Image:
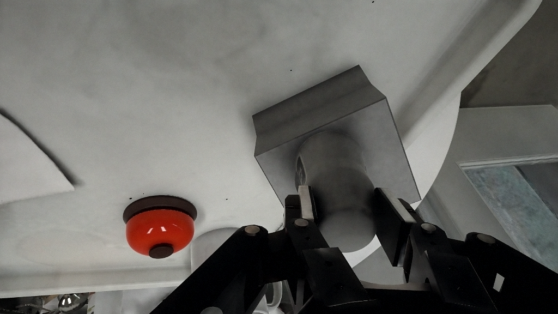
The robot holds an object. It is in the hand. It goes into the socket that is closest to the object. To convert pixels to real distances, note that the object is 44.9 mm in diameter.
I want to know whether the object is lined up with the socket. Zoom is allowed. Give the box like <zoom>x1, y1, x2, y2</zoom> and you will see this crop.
<zoom>240, 60, 460, 280</zoom>
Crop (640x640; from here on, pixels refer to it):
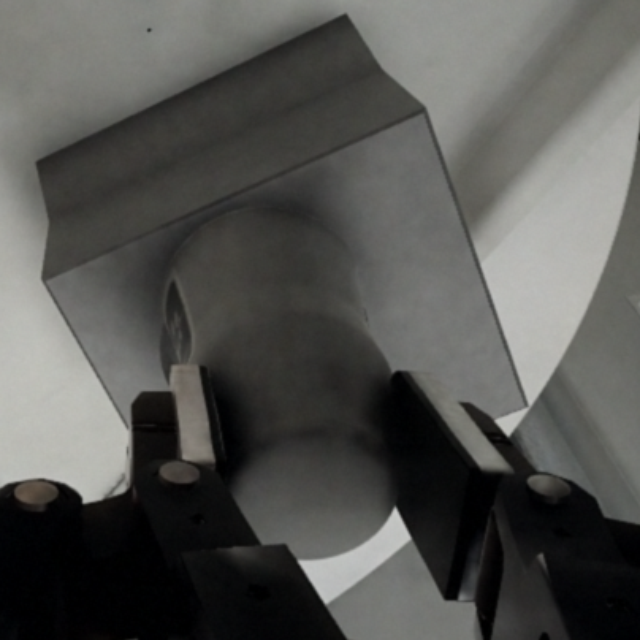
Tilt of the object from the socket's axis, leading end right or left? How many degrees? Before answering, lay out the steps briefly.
Leading end at [260, 297]
50 mm back along its center line: [294, 428]
If it were straight, that would be at [301, 422]
The difference has a component of 8.2 px left
At about 5.64 px/mm, that's 8.2 / 5.64 = 1.5 mm
Its back end leans asin(1.5 / 50) = 2° that way, so its leading end points right
So: 2 deg right
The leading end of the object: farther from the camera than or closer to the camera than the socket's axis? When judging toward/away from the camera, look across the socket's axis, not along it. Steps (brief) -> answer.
Leading end at [260, 297], socket at [264, 346]
Gap along the axis ≈ 1.0 mm
Pushed straight in, it lands at [259, 295]
Its miss has a component of 50.2 px closer to the camera
Scale that way ≈ 3.78 px/mm
Offset = 50.2 / 3.78 = 13.3 mm
So: Closer
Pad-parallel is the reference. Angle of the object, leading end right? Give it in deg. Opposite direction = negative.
0
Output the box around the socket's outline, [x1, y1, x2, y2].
[160, 251, 369, 432]
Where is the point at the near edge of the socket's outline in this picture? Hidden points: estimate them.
[235, 256]
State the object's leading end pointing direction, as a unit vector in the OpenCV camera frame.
[0.02, -0.45, 0.89]
